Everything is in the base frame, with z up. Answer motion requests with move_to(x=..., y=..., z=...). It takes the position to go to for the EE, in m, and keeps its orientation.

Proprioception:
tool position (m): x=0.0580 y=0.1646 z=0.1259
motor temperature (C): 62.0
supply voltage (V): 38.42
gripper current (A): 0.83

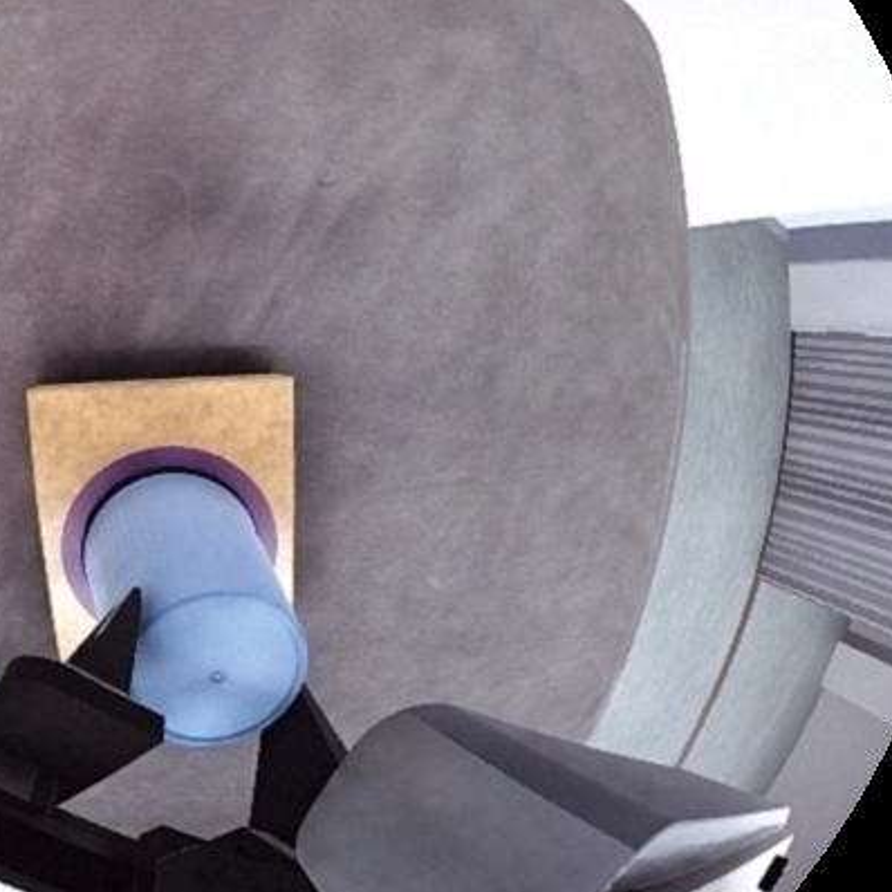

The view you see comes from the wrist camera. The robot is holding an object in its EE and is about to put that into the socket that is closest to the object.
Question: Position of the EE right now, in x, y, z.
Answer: x=0.0580 y=0.1646 z=0.1259
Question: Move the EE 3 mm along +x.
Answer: move_to(x=0.0610, y=0.1646, z=0.1259)
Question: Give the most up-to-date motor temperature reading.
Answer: 62.0 C
